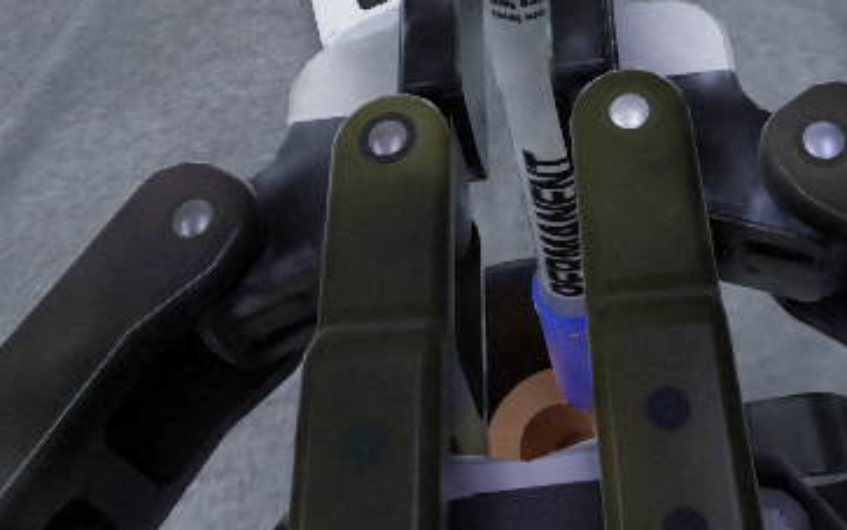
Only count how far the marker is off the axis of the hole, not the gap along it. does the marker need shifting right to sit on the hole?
no

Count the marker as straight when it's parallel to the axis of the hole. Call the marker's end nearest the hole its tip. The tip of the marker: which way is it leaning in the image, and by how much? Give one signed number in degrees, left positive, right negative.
10.6°

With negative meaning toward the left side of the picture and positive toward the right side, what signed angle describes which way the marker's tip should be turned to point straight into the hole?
+10.6°

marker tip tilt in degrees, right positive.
-10.6

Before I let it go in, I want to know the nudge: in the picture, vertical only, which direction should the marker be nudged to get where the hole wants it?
Down

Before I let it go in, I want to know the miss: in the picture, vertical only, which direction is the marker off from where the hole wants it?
Up

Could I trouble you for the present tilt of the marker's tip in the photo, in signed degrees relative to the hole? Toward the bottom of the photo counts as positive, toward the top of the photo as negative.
+1.7°

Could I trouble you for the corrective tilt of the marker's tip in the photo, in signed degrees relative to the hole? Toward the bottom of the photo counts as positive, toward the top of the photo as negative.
-1.7°

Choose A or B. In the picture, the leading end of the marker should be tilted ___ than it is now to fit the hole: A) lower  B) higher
B
